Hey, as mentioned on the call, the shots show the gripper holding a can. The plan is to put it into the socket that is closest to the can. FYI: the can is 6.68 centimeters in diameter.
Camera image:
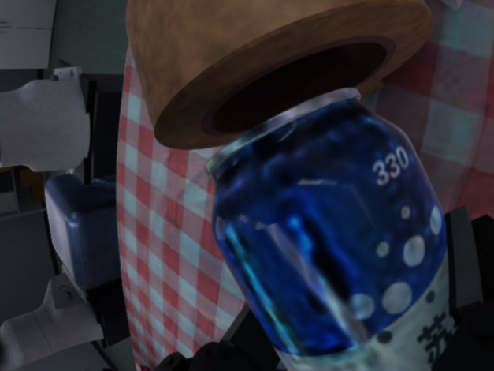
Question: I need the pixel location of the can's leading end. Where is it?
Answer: (282,132)
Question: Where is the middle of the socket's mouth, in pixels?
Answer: (301,93)
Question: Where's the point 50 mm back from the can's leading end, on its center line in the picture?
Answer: (352,270)
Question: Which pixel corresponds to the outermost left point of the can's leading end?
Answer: (209,170)
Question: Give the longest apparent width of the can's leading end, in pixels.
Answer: 172 px
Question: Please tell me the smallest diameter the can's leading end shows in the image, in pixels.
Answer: 29 px
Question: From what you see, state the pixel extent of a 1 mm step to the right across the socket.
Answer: 2.7
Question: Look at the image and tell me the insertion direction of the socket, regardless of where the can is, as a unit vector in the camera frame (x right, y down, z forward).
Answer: [-0.37, -0.92, 0.15]
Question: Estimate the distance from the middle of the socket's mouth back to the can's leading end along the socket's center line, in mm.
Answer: 12.2 mm
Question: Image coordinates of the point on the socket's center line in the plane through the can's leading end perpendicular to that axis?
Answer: (315,124)
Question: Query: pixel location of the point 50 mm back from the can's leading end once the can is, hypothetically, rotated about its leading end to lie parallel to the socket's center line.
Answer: (339,276)
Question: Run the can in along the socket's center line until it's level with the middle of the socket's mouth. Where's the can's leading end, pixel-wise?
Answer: (267,97)
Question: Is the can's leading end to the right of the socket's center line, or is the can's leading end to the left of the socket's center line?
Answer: left
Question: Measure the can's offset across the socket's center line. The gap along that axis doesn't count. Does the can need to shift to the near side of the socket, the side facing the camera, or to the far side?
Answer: far
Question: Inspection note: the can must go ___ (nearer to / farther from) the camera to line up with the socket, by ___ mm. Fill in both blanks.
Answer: Farther from, 12.9 mm
